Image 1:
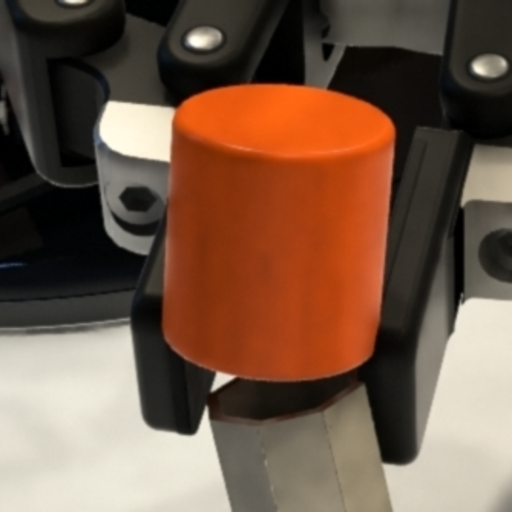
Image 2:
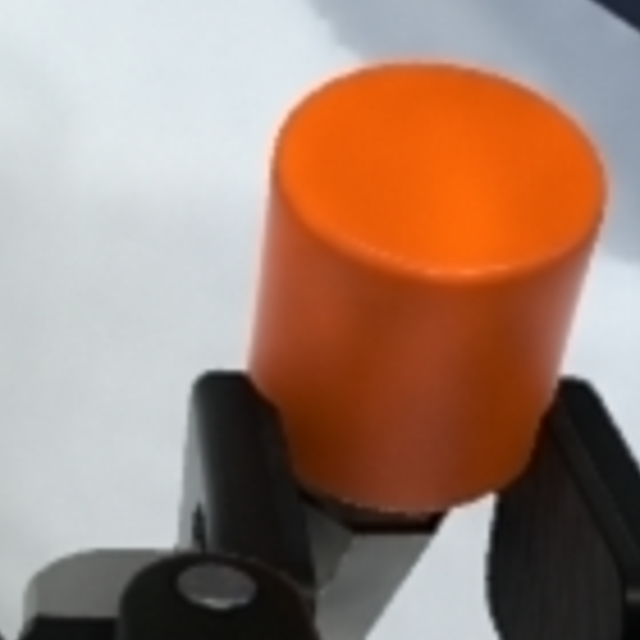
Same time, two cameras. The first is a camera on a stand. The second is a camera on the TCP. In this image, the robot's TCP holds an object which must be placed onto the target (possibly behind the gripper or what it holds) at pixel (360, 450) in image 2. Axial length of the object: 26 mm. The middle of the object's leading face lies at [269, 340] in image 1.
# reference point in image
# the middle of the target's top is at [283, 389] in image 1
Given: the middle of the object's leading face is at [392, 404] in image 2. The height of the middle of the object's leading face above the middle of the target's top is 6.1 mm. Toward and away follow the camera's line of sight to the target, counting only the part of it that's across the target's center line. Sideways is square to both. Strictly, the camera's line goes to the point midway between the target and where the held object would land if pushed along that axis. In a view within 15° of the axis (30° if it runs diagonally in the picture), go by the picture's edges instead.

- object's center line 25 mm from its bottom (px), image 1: [283, 129]
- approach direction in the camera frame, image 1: [0.21, 0.90, 0.39]
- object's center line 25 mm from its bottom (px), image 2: [437, 173]
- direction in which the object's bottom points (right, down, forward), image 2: [-0.02, 0.71, 0.71]
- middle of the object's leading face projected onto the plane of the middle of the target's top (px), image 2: [363, 452]
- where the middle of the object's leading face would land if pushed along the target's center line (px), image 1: [281, 389]
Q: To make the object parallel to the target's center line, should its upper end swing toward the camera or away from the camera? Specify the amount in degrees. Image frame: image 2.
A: away, 9°
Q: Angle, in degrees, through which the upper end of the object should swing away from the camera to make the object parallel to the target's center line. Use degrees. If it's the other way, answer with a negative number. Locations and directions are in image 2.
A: +9
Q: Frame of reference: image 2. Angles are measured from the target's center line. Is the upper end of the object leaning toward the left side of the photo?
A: Yes
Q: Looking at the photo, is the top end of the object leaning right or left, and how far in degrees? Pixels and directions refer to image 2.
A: Left, 13°
